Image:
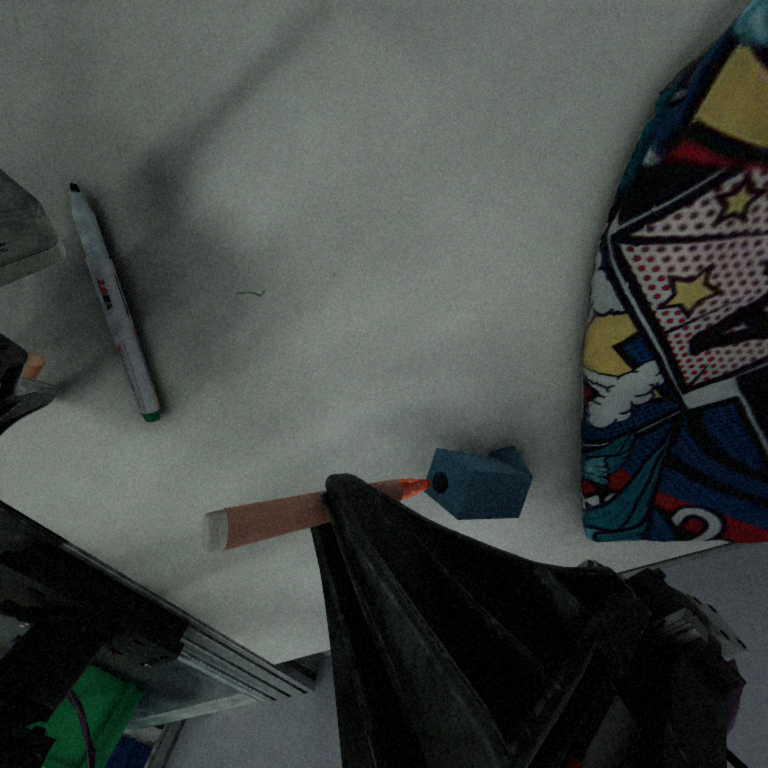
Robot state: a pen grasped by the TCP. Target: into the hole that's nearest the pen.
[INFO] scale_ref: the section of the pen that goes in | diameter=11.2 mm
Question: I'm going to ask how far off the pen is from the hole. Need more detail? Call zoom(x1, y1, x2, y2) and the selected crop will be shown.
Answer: zoom(360, 420, 460, 520)
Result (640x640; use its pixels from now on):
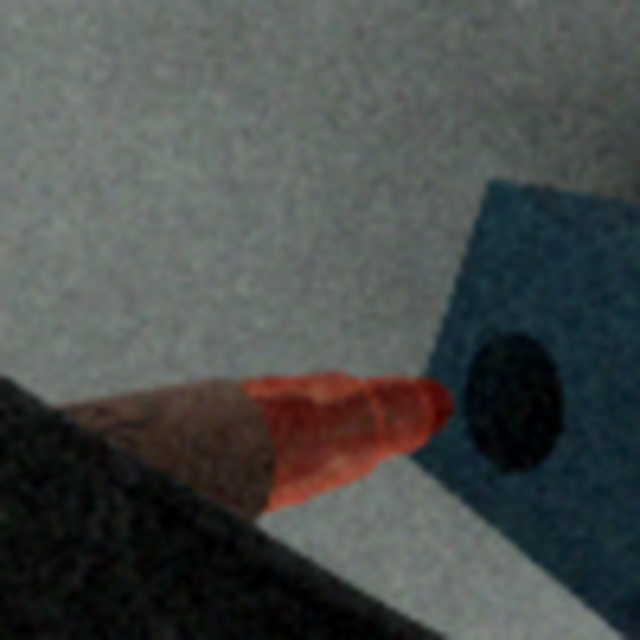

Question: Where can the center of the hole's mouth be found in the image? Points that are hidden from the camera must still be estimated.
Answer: [512, 401]

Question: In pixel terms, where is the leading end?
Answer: [448, 400]

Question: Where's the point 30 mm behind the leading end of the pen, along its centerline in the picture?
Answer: [193, 457]

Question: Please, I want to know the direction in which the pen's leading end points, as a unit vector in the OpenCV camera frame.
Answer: [0.74, 0.10, 0.66]

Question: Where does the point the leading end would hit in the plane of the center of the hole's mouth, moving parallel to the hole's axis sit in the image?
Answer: [513, 405]

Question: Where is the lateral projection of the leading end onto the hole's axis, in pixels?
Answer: [447, 397]

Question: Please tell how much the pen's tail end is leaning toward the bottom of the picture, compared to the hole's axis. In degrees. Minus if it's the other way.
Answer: 10

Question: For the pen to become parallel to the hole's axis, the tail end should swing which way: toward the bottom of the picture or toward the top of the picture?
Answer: Up

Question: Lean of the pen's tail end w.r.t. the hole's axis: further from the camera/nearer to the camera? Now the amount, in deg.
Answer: Nearer, 6°

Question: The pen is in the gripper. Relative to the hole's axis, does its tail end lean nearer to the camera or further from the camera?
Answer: Nearer

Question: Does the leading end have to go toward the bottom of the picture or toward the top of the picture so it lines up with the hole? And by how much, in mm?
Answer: Up, 0.3 mm

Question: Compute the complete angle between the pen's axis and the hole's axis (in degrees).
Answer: 12°
